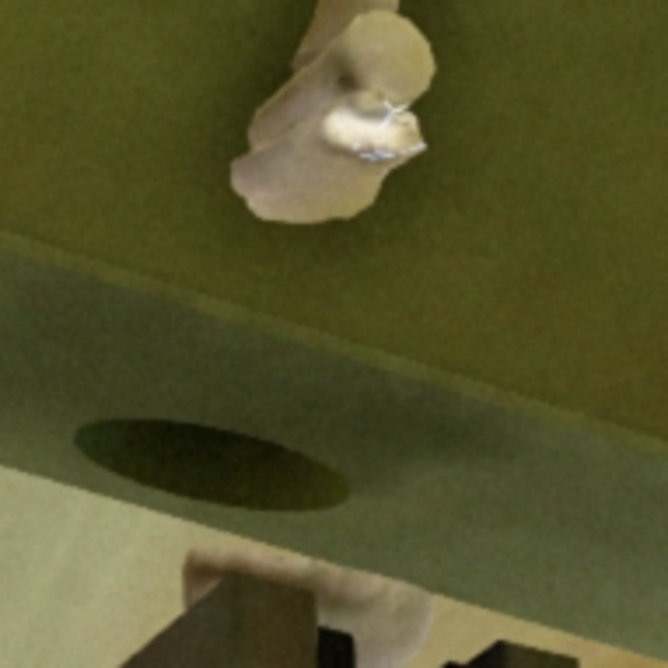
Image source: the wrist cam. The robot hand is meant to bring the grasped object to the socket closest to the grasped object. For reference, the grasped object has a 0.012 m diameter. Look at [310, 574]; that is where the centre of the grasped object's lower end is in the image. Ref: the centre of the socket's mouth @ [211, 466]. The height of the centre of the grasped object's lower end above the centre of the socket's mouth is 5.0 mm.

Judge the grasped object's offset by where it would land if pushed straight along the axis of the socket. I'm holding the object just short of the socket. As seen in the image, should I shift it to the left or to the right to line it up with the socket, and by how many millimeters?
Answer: To the left, 6 mm
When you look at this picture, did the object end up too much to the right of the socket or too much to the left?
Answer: right
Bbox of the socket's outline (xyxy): [73, 418, 350, 511]
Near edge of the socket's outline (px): [216, 427]
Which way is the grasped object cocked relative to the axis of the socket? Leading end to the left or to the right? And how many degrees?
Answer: 1° left
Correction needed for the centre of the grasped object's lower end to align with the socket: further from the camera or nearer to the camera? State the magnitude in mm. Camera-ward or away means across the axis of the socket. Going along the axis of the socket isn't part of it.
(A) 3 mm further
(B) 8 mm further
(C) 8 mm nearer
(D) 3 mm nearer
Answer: A
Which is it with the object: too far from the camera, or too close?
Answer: Too close to the camera, 3 mm.
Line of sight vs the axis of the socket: 75°
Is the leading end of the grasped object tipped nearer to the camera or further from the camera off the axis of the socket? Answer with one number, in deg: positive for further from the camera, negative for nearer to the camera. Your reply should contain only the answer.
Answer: -7
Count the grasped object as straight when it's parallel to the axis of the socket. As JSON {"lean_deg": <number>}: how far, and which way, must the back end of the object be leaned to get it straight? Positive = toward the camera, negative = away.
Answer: {"lean_deg": 7}
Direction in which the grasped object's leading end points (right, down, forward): [0.19, -0.94, 0.28]
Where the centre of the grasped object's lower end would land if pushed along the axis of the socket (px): [328, 474]
